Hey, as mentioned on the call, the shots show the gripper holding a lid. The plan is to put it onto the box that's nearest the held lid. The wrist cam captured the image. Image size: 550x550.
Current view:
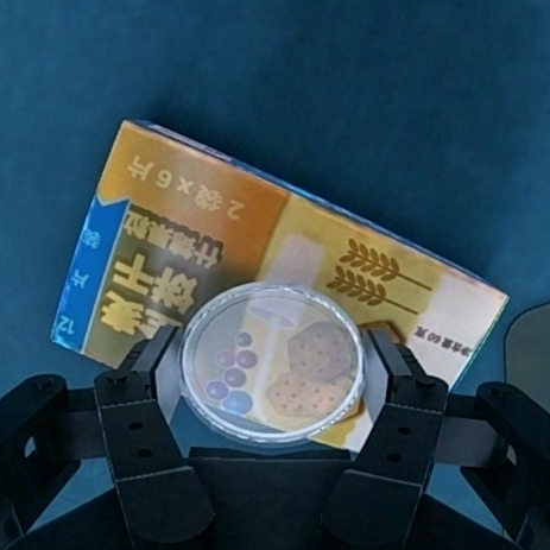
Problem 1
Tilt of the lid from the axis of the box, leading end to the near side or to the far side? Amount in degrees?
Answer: Near side, 1.7°

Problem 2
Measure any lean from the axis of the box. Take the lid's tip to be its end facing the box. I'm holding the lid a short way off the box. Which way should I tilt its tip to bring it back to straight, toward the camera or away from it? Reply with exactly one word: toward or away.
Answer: away

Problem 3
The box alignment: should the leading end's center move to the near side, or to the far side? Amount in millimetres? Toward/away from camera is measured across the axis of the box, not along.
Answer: Near side, 9 mm

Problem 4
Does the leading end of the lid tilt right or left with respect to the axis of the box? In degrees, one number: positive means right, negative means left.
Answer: 1.0

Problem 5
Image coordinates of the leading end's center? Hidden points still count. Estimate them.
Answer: [272, 366]

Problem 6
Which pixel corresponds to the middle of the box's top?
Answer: [277, 322]

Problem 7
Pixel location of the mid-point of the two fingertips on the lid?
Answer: [272, 357]

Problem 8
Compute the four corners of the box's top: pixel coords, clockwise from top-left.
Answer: [117, 116], [510, 294], [397, 467], [48, 340]

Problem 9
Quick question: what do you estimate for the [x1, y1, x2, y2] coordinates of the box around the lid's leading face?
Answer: [179, 281, 364, 436]

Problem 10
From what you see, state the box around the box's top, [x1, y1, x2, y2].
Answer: [48, 116, 510, 467]

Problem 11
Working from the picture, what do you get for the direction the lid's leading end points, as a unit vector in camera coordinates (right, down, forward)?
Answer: [-0.01, -0.32, 0.95]

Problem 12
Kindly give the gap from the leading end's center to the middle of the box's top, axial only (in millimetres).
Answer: 15 mm

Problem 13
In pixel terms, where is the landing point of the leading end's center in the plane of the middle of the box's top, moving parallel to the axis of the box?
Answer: [271, 344]
